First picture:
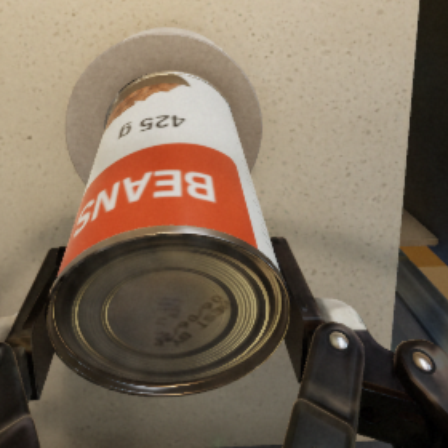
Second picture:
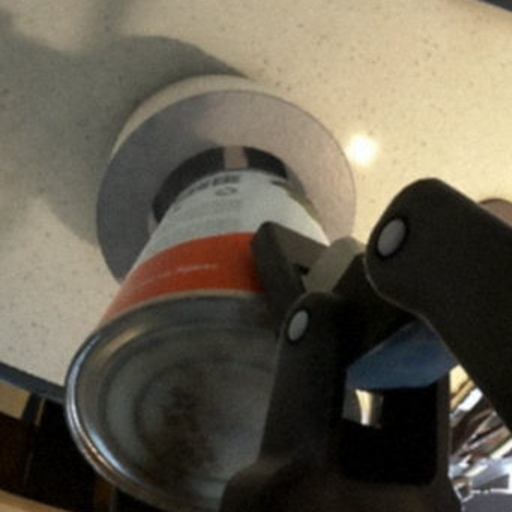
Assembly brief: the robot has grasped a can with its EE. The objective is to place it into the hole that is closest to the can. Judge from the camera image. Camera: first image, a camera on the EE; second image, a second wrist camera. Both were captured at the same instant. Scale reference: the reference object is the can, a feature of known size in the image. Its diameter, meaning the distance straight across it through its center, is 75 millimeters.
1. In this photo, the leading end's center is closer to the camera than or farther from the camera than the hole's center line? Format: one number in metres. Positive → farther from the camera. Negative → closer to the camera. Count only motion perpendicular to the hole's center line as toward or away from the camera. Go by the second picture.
0.0073

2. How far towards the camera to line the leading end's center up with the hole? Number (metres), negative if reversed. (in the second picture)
0.0073

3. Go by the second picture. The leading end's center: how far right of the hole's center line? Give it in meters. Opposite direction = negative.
0.0007

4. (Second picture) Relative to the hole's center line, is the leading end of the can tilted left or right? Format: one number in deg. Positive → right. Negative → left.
9.5

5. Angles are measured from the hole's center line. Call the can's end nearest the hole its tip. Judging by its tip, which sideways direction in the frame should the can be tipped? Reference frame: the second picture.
Left

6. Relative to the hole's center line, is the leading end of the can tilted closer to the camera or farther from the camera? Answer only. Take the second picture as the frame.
farther
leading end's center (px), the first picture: [171, 128]
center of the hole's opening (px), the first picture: [164, 131]
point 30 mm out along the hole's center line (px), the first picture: [162, 149]
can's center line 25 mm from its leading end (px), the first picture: [170, 154]
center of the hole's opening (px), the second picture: [231, 225]
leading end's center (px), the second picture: [241, 250]
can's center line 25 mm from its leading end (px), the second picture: [239, 274]
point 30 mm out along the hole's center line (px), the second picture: [242, 256]
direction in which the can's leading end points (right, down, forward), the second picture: [0.06, -0.24, 0.97]
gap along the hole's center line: 0.0125 m
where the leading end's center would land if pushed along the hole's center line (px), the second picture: [237, 237]
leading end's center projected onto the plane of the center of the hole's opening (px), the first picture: [171, 122]

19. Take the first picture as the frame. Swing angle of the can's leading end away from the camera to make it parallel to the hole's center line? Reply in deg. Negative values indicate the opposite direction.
13.0

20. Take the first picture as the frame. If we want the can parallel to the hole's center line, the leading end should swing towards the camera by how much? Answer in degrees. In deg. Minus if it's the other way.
-13.0
